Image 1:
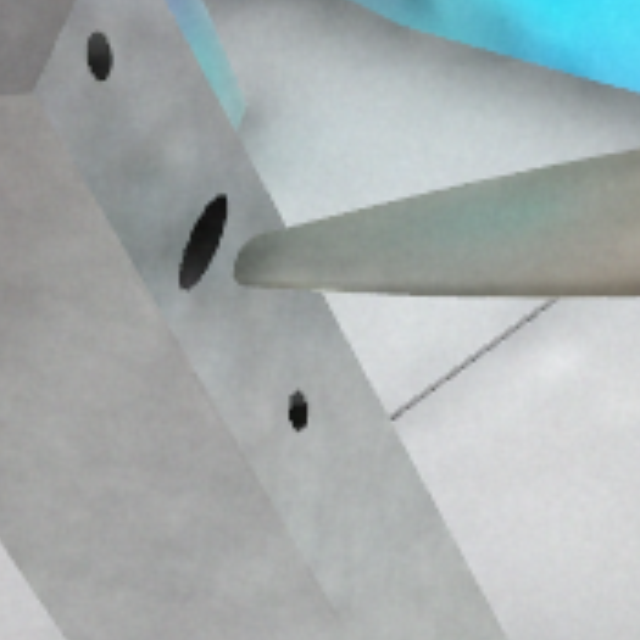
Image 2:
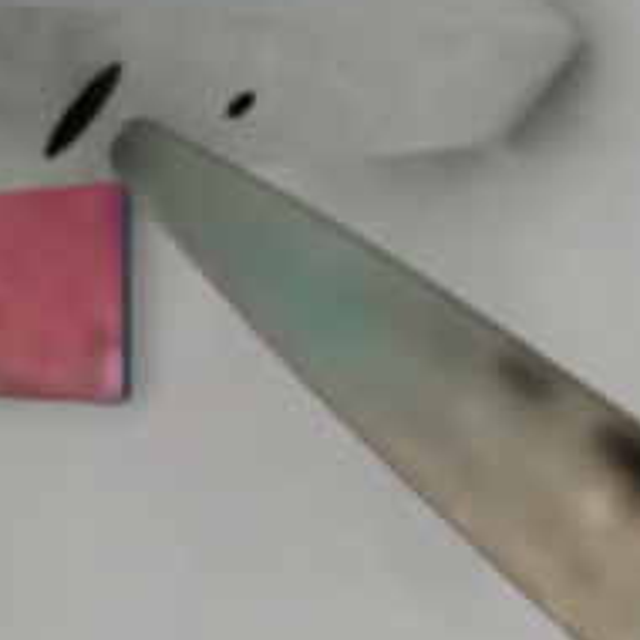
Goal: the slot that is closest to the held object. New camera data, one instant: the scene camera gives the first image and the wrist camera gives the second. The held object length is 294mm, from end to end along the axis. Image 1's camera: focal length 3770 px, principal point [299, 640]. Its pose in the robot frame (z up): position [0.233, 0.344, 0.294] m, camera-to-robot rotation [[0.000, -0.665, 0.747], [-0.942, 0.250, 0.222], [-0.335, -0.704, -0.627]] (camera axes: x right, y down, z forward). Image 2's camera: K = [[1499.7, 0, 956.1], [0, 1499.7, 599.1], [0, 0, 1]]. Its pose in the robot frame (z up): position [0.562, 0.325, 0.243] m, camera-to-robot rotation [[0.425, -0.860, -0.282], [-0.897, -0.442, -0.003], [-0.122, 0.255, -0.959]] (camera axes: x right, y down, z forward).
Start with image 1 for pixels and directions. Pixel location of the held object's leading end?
[239, 261]
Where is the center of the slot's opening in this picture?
[203, 242]
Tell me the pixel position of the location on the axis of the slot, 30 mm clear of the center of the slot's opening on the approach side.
[491, 224]
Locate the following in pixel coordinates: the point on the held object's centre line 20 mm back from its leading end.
[436, 242]
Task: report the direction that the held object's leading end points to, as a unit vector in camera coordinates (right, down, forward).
[-0.92, 0.05, 0.38]
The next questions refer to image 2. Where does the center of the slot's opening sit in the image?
[83, 110]
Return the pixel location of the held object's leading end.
[119, 137]
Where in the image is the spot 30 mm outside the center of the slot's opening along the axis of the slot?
[307, 332]
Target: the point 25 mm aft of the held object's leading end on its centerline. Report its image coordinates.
[321, 300]
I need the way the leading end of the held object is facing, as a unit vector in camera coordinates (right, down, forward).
[-0.77, -0.63, -0.10]
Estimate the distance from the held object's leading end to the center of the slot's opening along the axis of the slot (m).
0.0030
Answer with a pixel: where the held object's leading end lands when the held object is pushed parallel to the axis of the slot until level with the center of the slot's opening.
[97, 115]
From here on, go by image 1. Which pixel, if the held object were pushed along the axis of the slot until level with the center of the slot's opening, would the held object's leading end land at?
[210, 263]
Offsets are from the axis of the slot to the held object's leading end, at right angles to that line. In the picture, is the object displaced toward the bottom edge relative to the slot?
Yes
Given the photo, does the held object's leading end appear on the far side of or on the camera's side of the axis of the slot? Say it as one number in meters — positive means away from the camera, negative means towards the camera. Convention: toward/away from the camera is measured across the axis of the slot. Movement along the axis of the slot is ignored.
0.0012
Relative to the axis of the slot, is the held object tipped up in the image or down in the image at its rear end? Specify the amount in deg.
2° up
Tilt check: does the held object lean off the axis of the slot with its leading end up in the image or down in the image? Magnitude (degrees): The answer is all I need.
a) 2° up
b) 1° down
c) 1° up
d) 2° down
d
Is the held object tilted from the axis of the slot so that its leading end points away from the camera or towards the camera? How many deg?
6° towards
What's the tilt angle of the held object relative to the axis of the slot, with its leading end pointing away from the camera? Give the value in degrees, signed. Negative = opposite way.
-6
